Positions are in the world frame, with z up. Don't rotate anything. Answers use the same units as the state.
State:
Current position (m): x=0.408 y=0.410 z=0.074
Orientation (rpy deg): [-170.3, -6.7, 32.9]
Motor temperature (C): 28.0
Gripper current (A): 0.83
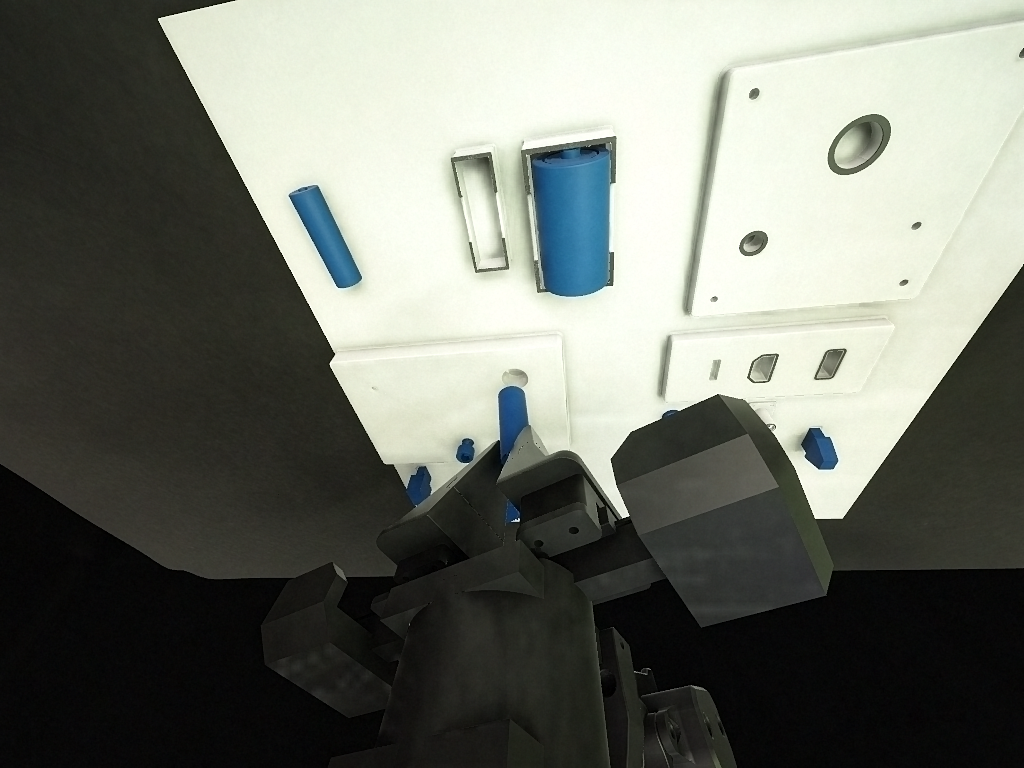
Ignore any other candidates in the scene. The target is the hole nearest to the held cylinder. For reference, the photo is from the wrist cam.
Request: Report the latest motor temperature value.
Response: 28.0 C
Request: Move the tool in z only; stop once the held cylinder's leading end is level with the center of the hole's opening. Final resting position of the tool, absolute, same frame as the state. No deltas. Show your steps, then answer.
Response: Now at x=0.408 y=0.410 z=0.074
Move by x=0.000 y=0.000 z=-0.021
x: 0.408 + 0.000 = 0.408
y: 0.410 + 0.000 = 0.410
z: 0.074 - 0.021 = 0.053
So: x=0.408 y=0.410 z=0.053
